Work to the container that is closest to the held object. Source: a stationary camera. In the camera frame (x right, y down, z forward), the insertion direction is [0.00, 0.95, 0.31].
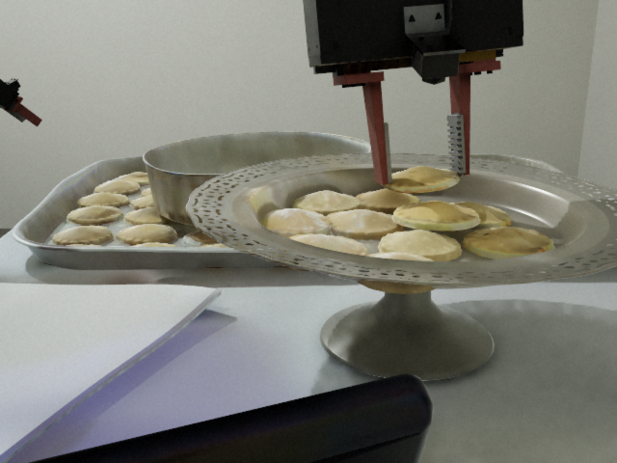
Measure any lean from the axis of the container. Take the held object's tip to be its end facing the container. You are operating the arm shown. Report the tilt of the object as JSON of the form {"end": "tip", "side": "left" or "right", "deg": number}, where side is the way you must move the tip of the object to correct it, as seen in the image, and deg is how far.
{"end": "tip", "side": "left", "deg": 4}

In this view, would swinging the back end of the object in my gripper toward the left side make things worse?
Yes

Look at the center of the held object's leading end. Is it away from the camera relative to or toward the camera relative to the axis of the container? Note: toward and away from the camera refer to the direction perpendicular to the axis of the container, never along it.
Away

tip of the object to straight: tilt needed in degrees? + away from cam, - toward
-2°
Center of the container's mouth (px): (414, 204)
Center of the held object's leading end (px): (421, 181)
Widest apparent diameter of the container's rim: 336 px
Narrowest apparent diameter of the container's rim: 91 px
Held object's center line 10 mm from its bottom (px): (421, 168)
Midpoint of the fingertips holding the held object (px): (422, 176)
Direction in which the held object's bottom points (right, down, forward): [0.07, 0.94, 0.33]
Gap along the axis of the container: 4 mm
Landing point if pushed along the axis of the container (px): (421, 187)
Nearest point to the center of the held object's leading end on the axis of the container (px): (414, 198)
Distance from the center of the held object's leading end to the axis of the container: 46 mm
